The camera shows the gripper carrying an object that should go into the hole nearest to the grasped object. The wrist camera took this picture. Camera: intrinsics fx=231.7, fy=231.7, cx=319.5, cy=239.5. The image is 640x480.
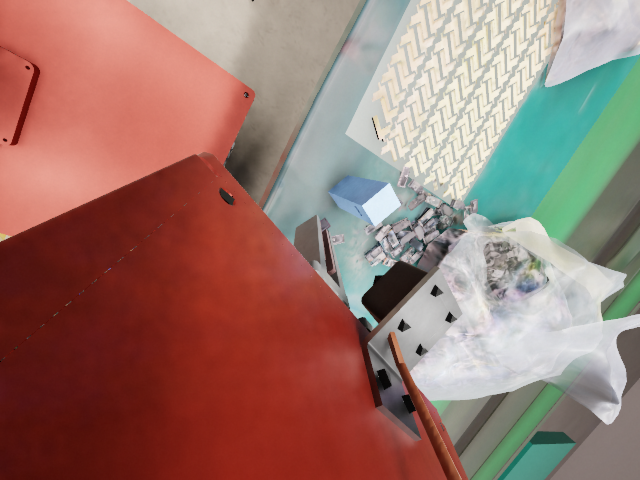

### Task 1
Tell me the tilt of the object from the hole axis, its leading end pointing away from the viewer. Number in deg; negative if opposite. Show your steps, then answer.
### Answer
If it were straight, the object would be seen about 84° from end-on
It's seen about 85° from end-on
Its tail end leans 85 - 84 = 1° away from the viewer, so its leading end points toward the viewer
Answer: -1
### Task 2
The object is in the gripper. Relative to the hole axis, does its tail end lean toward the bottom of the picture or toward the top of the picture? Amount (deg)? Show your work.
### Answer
Leading end at (328, 221)
10 mm back along its center line: (318, 229)
If it were straight, that would be at (318, 229)
The difference has a component of 0.3 px toward the top of the picture
At about 1.26 px/mm, that's 0.3 / 1.26 = 0.2 mm
Its tail end leans asin(0.2 / 10) = 1° that way, so its leading end points toward the bottom of the picture
Answer: 1 deg up
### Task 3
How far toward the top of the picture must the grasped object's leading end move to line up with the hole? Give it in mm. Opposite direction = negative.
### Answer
-8.6
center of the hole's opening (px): (358, 210)
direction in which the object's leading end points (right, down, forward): [0.78, -0.62, 0.00]
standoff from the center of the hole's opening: 23.9 mm
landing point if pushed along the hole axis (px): (351, 202)
